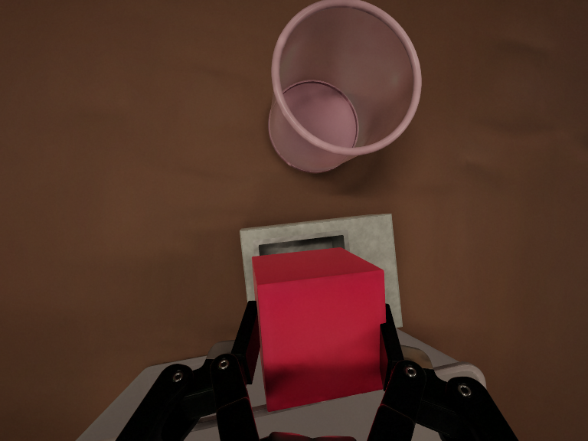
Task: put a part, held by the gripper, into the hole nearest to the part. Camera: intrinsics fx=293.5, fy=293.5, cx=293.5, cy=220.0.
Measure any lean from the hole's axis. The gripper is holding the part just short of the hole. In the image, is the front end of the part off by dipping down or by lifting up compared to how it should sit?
up
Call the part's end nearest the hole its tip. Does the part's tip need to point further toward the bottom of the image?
Yes
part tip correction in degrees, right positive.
2
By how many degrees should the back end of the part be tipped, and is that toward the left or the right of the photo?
2°, toward the left.
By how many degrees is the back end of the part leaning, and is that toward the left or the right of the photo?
2°, toward the right.
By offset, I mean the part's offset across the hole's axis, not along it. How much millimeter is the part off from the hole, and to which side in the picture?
7.4 mm to the left
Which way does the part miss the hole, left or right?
left
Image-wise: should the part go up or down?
Up
